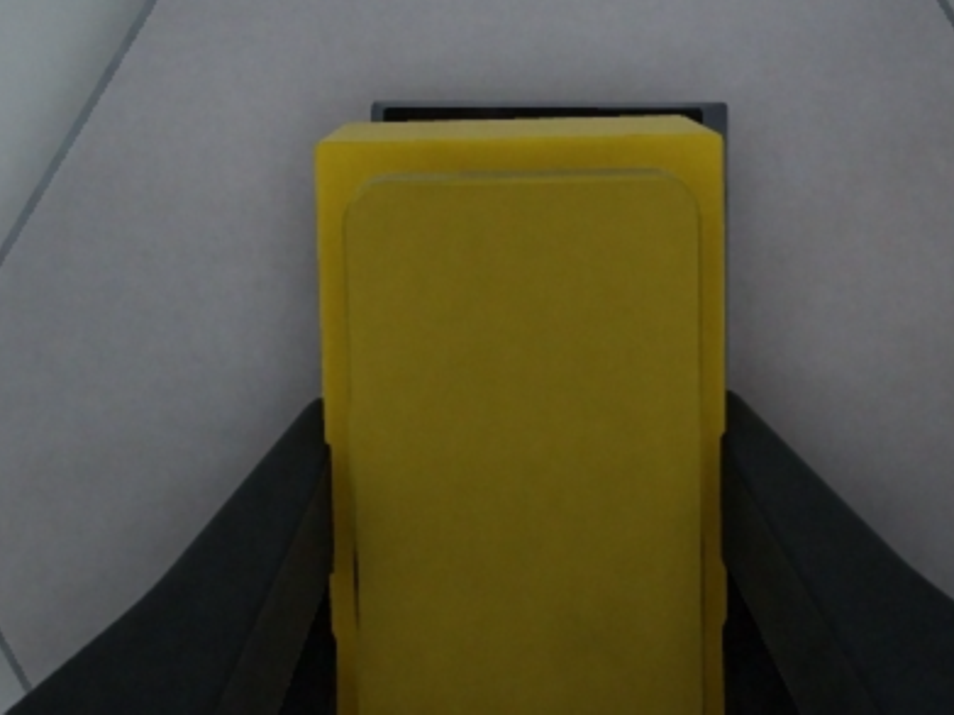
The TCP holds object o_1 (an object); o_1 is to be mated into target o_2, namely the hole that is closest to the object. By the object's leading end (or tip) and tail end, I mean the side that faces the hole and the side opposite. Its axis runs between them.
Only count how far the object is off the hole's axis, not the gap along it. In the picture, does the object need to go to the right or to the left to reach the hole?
It needs to go to the right.
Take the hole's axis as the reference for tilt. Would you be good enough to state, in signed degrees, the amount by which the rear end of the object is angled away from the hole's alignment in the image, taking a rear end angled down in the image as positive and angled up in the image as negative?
+6.3°
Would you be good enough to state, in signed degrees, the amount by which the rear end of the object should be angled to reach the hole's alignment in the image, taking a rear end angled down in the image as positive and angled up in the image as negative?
-6.3°
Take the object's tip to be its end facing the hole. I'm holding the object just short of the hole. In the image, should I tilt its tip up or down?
Down
